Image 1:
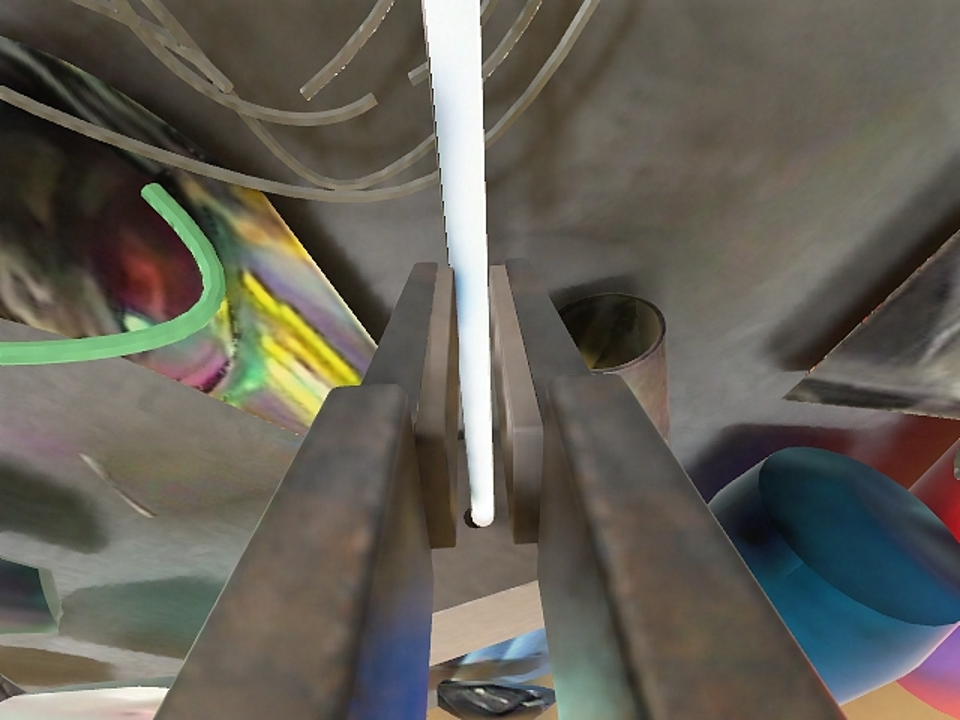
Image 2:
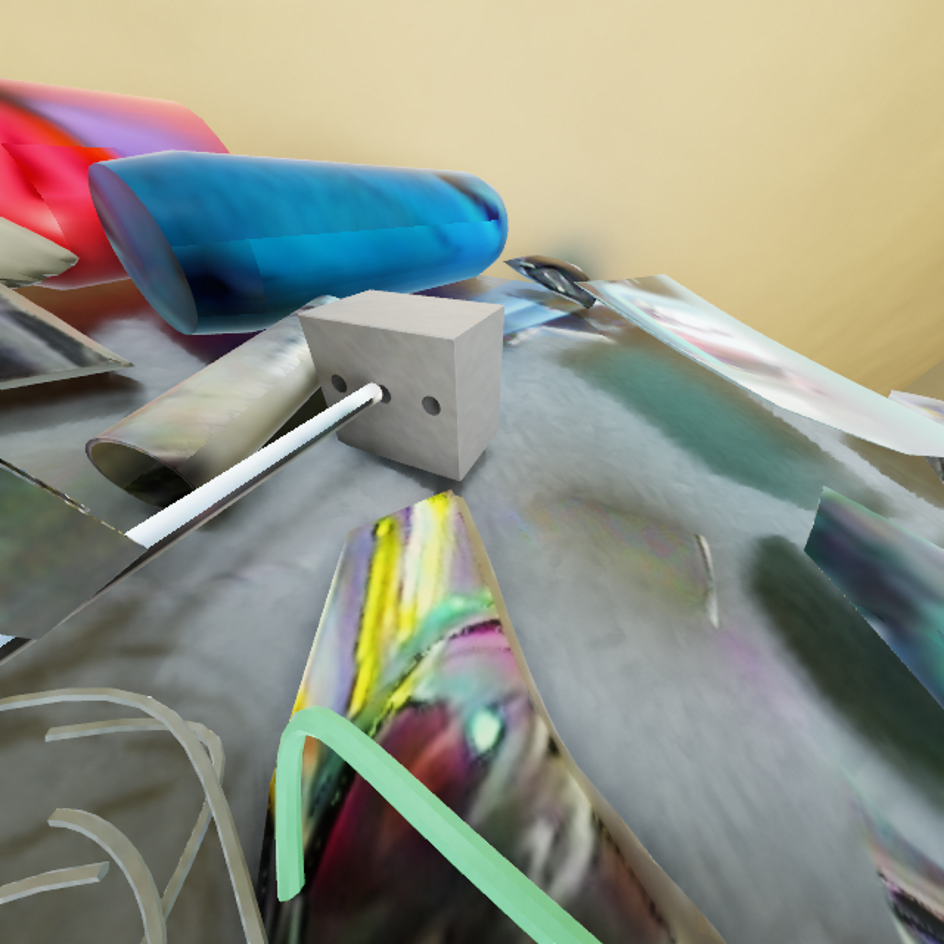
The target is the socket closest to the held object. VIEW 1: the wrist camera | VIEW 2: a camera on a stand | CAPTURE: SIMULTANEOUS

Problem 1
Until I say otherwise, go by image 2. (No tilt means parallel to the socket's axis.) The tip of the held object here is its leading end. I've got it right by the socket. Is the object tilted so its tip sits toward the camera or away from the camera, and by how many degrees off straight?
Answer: Tip away from the camera, 2°
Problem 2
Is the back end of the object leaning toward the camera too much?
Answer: Yes
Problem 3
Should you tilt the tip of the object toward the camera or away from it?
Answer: toward
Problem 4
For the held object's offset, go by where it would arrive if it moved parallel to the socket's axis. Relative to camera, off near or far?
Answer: Far
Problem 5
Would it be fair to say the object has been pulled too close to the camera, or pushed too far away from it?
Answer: pushed
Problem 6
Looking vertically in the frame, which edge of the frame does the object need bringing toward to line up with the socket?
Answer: The bottom edge
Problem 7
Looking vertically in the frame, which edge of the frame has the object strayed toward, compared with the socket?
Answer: The top edge
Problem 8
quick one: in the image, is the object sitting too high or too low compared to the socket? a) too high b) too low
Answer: a
